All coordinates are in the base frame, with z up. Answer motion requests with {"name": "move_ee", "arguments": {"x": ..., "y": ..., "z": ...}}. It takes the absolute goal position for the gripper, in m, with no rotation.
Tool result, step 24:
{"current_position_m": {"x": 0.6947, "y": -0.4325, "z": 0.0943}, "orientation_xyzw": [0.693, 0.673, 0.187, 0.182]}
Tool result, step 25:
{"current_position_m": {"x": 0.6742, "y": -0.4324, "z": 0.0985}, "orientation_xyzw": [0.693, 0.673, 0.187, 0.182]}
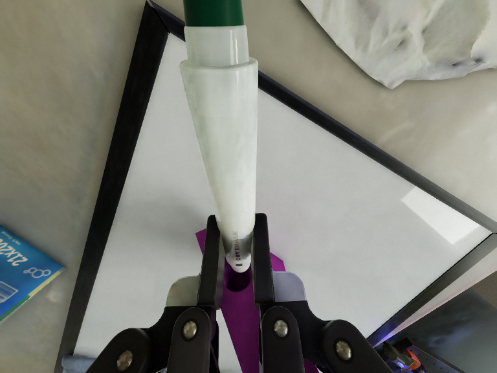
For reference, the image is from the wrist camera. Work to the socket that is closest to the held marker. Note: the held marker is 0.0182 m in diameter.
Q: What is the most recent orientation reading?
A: [0.693, 0.673, 0.187, 0.182]
